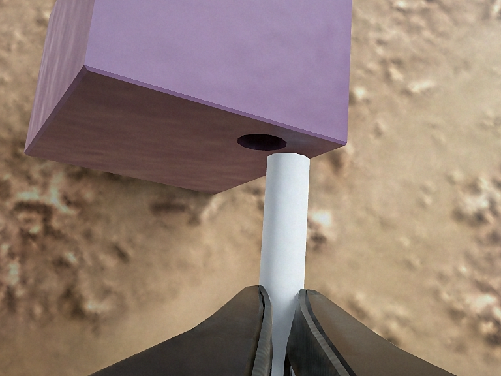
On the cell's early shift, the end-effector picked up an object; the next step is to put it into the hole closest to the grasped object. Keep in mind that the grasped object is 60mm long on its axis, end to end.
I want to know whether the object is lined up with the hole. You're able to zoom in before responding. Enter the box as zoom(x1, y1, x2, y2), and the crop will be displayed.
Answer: zoom(200, 110, 460, 370)
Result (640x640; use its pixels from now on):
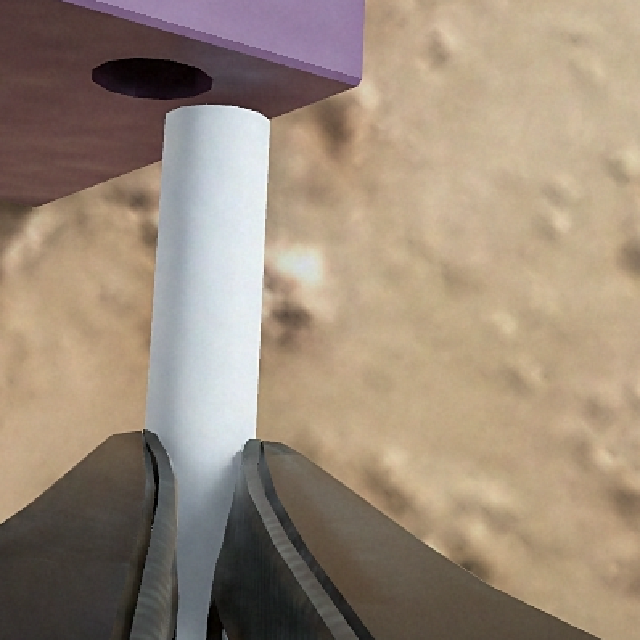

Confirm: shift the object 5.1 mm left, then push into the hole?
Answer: Yes. It's already straight, so go ahead.
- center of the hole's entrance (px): (151, 79)
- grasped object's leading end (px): (217, 121)
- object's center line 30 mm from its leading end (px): (193, 532)
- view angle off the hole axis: 71°
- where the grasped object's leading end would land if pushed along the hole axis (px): (219, 85)
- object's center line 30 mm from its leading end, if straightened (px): (190, 532)
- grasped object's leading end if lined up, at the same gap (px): (149, 115)
